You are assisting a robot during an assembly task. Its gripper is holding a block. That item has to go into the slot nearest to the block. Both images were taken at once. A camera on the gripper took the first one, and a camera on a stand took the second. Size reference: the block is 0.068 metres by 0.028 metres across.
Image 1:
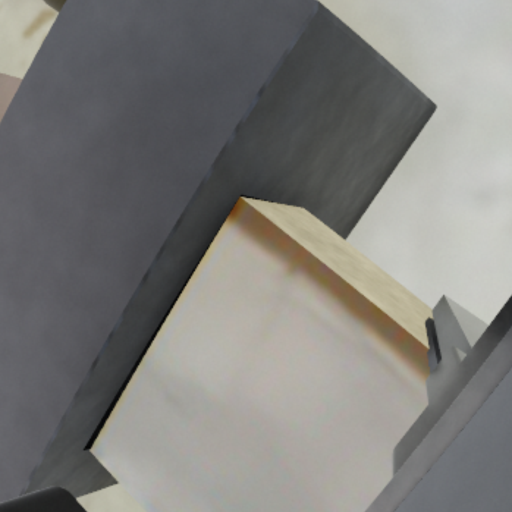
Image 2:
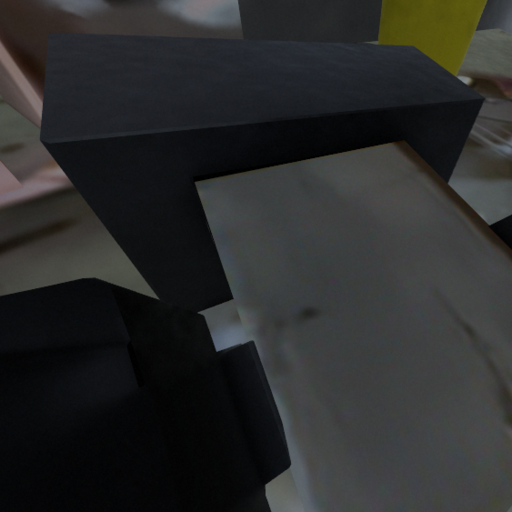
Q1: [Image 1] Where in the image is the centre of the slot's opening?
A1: (191, 329)
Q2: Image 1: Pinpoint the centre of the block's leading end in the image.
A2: (194, 330)
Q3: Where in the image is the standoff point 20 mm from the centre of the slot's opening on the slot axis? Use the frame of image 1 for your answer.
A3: (254, 387)
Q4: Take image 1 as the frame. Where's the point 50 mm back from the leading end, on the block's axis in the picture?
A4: (361, 482)
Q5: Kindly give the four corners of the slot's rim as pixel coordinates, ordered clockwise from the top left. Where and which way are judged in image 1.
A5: (240, 194), (302, 208), (155, 430), (82, 450)
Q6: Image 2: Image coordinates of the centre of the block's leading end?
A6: (318, 189)
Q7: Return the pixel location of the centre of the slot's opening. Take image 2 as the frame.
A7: (315, 189)
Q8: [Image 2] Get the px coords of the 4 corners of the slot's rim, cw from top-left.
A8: (189, 177), (403, 141), (388, 196), (214, 245)
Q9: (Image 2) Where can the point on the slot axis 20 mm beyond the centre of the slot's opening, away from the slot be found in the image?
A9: (340, 228)
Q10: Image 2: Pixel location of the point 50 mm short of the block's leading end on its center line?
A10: (393, 305)
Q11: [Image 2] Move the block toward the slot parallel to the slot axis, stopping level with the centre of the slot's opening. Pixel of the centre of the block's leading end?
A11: (317, 188)
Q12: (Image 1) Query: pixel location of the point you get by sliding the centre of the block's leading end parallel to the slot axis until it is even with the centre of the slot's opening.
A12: (192, 327)
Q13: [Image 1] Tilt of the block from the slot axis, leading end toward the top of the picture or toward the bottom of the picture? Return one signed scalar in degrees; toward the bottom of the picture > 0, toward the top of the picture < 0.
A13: 0
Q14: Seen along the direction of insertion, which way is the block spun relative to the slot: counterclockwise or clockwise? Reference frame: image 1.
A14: It's spun counterclockwise.
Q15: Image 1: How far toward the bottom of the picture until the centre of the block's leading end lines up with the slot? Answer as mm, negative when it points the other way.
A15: 0.4
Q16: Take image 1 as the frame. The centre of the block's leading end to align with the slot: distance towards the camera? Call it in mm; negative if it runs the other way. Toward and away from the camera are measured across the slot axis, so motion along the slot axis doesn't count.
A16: -0.6
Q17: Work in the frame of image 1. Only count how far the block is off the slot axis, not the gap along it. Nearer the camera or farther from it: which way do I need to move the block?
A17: Farther from it.
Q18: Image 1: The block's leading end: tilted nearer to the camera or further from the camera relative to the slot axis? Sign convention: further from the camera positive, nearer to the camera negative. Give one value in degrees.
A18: 1
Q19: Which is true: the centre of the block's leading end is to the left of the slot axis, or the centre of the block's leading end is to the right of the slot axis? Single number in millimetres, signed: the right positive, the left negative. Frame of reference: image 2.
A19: 0.8
